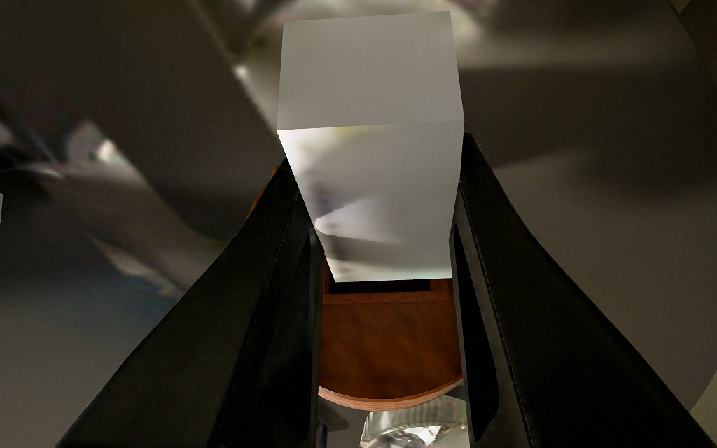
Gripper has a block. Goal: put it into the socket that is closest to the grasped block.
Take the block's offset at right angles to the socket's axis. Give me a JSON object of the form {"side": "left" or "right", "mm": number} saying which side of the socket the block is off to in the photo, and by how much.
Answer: {"side": "right", "mm": 3.6}

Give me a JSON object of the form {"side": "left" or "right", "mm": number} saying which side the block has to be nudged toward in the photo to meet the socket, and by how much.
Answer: {"side": "left", "mm": 3.6}

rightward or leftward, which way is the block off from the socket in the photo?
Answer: rightward

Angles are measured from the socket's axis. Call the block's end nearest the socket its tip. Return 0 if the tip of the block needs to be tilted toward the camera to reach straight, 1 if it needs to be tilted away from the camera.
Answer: 1

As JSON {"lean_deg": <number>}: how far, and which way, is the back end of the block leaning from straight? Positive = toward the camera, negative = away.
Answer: {"lean_deg": -3}

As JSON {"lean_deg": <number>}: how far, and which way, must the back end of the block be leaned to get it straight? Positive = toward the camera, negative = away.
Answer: {"lean_deg": 3}
